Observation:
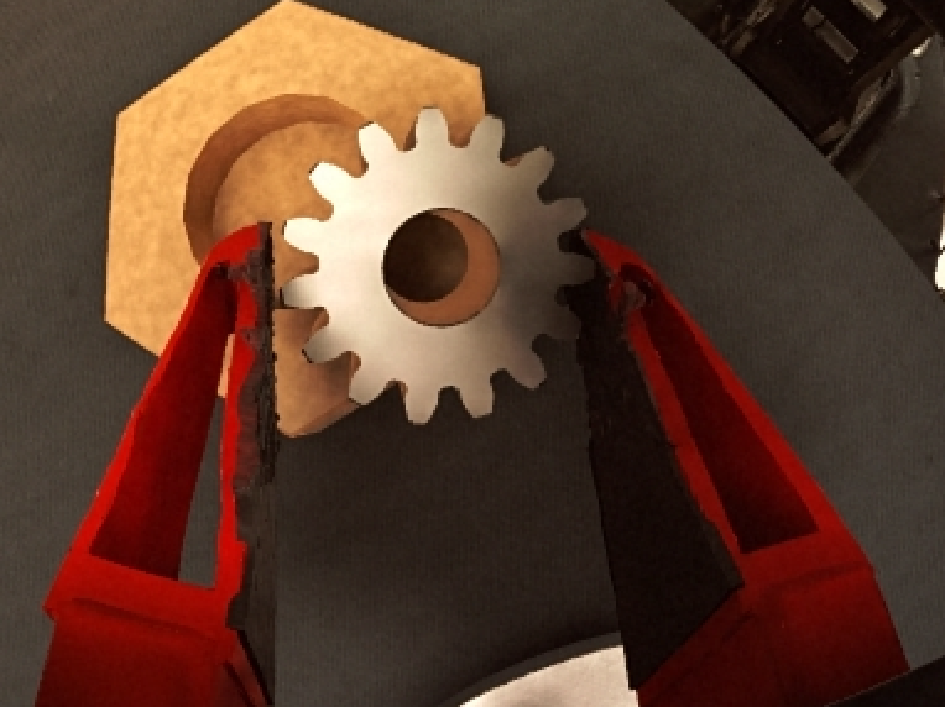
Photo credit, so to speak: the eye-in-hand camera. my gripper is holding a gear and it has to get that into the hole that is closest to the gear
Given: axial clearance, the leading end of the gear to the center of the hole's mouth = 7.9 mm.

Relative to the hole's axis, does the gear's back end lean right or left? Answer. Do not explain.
Right
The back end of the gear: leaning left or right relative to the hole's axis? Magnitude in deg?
Right, 10.4°
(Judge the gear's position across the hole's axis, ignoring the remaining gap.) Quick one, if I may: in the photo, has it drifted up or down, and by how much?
Down, 14.2 mm
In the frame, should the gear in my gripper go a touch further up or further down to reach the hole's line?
up
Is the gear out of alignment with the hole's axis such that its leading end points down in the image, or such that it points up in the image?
Up
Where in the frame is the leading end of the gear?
(423, 257)
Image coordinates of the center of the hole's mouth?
(286, 197)
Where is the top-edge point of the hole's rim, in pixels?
(289, 93)
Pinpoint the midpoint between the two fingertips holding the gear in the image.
(429, 248)
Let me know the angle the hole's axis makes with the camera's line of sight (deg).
23.1°
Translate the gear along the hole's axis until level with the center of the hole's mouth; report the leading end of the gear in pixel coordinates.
(427, 265)
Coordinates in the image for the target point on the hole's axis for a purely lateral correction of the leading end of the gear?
(273, 185)
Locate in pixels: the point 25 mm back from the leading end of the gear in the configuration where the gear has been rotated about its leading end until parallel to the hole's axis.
(405, 223)
